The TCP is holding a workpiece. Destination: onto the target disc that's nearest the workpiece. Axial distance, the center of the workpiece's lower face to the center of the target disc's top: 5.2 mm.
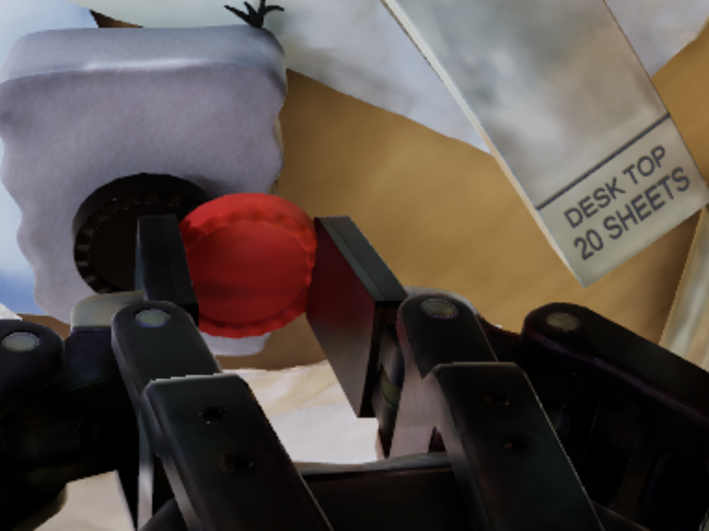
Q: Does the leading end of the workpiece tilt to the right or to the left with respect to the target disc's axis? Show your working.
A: Leading end at (243, 258)
10 mm back along its center line: (251, 290)
If it were straight, that would be at (250, 294)
The difference has a component of 2.0 px to the right
At about 5.37 px/mm, that's 2.0 / 5.37 = 0.4 mm
Its back end leans asin(0.4 / 10) = 2° that way, so its leading end points to the left
=> Left
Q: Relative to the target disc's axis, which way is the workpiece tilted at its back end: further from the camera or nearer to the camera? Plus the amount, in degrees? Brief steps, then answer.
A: Leading end at (243, 258)
10 mm back along its center line: (251, 290)
If it were straight, that would be at (250, 294)
The difference has a component of 3.0 px nearer to the camera
At about 3.81 px/mm, that's 3.0 / 3.81 = 0.8 mm
Its back end leans asin(0.8 / 10) = 5° that way, so its leading end points further from the camera
=> Nearer, 5°
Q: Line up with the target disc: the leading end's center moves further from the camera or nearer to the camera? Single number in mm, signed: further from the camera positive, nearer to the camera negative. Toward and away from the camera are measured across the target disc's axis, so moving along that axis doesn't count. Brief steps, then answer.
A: Leading end at (243, 258), target disc at (152, 254)
Gap along the axis ≈ 5.2 mm
Pushed straight on, it lands at (240, 240)
Its miss has a component of 1.9 px nearer to the camera
Scale that way ≈ 3.75 px/mm
Offset = 1.9 / 3.75 = 0.5 mm
=> 0.5
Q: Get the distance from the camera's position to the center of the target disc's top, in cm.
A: 18.0 cm
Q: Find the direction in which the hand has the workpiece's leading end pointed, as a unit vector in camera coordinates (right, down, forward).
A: [-0.06, -0.55, 0.83]
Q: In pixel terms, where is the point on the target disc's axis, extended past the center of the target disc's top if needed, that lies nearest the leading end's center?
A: (153, 272)
